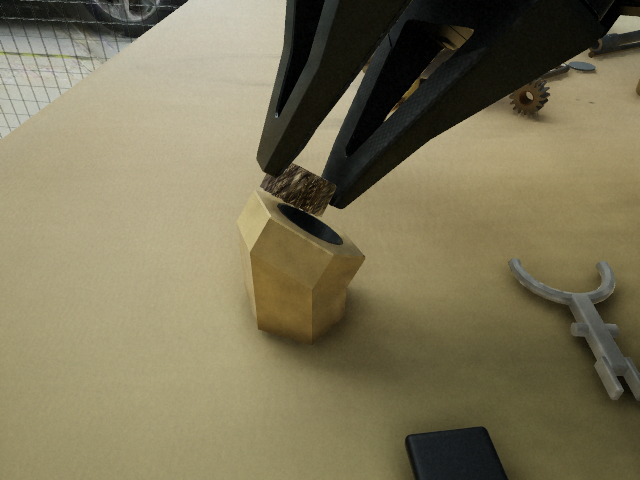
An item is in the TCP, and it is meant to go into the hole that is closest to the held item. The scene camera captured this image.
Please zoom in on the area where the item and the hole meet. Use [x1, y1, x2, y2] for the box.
[180, 110, 370, 300]
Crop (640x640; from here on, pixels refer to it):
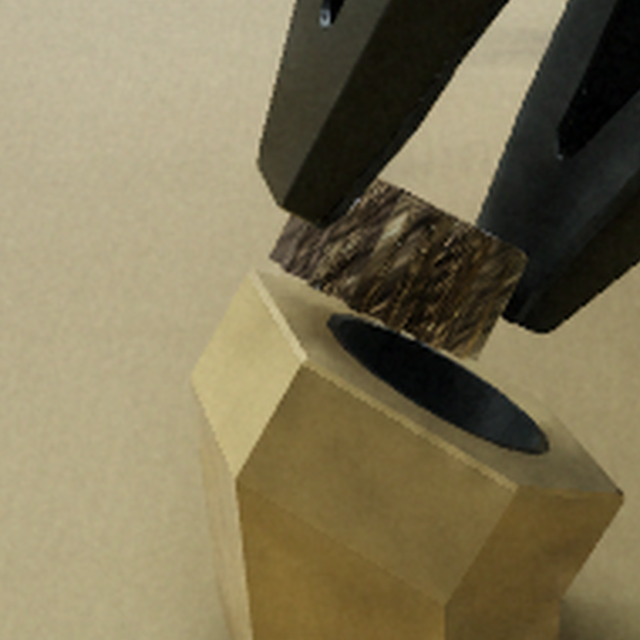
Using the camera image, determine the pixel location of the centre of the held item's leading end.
[373, 308]
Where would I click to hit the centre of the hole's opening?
[439, 382]
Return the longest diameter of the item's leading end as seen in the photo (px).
232
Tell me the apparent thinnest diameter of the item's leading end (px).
20
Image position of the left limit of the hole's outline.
[339, 322]
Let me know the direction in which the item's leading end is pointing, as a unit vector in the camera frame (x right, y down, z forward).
[-0.45, 0.88, 0.13]
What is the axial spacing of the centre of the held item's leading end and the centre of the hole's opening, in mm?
3.4
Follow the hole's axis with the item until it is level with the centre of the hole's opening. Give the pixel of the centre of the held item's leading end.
[355, 340]
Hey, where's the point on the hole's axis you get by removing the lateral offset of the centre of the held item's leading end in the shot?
[458, 351]
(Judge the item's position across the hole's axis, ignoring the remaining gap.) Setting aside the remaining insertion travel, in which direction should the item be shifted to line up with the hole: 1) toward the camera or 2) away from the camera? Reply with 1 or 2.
2
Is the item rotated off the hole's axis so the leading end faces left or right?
right
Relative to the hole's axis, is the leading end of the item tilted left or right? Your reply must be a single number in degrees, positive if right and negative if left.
+3.7
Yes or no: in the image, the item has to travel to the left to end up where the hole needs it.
No
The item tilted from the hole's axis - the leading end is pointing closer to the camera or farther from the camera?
closer
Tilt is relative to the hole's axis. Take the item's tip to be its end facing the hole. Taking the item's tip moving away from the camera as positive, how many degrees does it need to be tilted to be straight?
6.8°
